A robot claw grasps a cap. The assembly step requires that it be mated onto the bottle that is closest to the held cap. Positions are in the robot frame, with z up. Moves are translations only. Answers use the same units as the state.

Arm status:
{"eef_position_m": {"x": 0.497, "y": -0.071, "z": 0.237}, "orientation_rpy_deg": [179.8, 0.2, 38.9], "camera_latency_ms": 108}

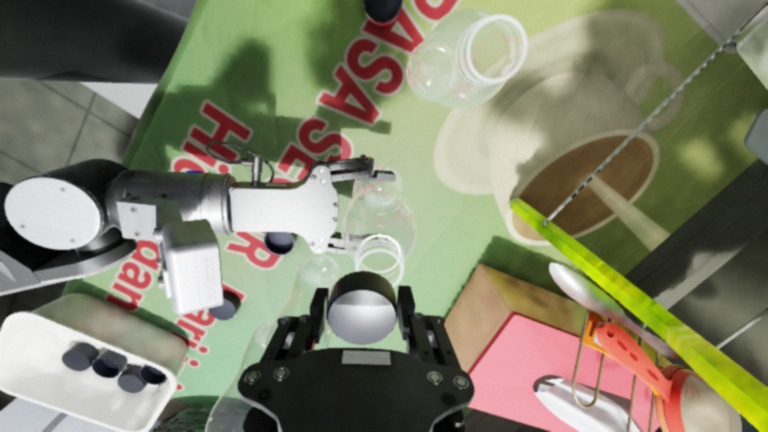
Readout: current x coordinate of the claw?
0.497 m

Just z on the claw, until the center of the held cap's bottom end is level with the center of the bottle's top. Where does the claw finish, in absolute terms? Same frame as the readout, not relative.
{"x": 0.497, "y": -0.071, "z": 0.213}
